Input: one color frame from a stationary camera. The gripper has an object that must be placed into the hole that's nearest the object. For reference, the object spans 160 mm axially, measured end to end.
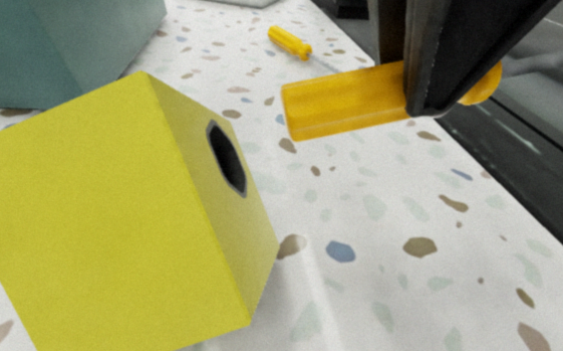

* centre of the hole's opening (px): [229, 159]
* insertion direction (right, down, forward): [-0.94, 0.35, 0.07]
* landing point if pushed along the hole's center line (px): [224, 139]
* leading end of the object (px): [283, 115]
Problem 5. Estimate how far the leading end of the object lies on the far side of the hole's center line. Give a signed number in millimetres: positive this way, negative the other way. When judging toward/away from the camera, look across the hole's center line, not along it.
5
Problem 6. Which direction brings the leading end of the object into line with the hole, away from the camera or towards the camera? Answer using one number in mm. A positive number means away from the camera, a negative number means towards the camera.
-5
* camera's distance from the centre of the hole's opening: 8.0 cm
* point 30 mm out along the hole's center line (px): [321, 123]
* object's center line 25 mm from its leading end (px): [360, 100]
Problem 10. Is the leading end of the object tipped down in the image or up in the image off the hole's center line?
up
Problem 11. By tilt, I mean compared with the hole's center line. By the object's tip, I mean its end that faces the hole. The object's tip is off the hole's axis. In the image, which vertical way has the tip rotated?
Up
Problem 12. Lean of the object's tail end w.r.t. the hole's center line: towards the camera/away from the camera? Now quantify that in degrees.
5° away
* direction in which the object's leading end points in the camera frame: [-0.97, 0.22, -0.06]
